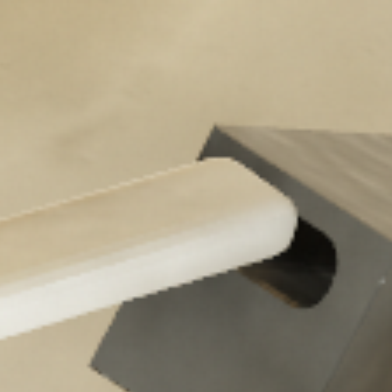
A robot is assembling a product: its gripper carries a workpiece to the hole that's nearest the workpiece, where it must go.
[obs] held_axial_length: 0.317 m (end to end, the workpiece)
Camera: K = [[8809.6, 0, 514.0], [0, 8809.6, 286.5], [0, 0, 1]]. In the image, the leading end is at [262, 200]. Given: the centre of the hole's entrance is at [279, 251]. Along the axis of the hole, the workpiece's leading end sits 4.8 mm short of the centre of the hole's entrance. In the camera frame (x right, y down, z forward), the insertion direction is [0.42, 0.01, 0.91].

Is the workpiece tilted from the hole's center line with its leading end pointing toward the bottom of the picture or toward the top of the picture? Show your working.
Leading end at [262, 200]
30 mm back along its center line: [100, 253]
If it were straight, that would be at [150, 195]
The difference has a component of 59.0 px toward the bottom of the picture
At about 8.4 px/mm, that's 59.0 / 8.4 = 7.0 mm
Its tail end leans asin(7.0 / 30) = 13° that way, so its leading end points toward the top of the picture
Answer: Up
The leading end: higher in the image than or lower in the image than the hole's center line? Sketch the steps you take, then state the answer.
Leading end at [262, 200], hole at [279, 251]
Gap along the axis ≈ 4.8 mm
Pushed straight in, it lands at [279, 201]
Its miss has a component of 50.1 px toward the top of the picture
Scale that way ≈ 8.17 px/mm
Offset = 50.1 / 8.17 = 6.1 mm
Answer: Higher
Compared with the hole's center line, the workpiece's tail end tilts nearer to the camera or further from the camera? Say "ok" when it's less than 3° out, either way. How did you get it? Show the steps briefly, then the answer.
Leading end at [262, 200]
30 mm back along its center line: [100, 253]
If it were straight, that would be at [150, 195]
The difference has a component of 54.3 px further from the camera
At about 7.48 px/mm, that's 54.3 / 7.48 = 7.3 mm
Its tail end leans asin(7.3 / 30) = 14° that way, so its leading end points nearer to the camera
Answer: Further
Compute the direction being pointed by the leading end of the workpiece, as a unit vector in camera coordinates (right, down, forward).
[0.62, -0.22, 0.75]
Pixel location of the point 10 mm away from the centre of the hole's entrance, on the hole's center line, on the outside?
[243, 250]
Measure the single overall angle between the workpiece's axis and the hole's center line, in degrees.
20°
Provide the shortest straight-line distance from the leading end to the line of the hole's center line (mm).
6.1 mm
